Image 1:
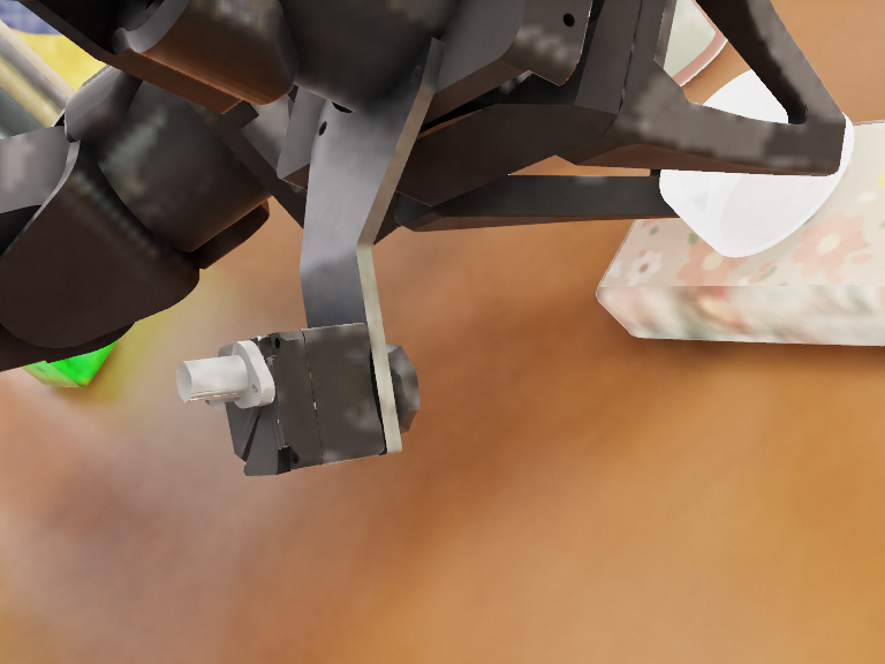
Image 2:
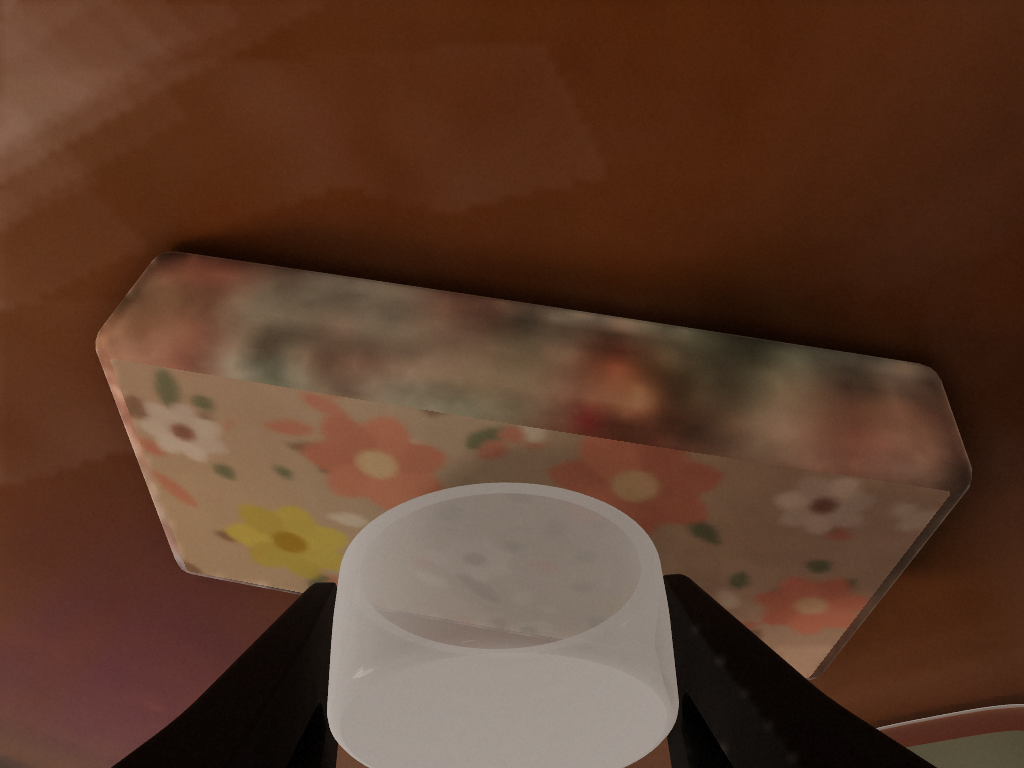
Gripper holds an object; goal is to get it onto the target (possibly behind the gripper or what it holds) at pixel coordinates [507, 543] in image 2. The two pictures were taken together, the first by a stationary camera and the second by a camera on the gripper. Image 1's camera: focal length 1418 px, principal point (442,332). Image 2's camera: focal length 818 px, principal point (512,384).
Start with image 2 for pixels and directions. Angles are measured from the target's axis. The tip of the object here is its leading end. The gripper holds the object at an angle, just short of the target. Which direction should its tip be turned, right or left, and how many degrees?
Right, 9 degrees
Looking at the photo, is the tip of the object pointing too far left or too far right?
It's pointing too far left.
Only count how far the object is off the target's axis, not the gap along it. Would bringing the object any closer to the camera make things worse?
No
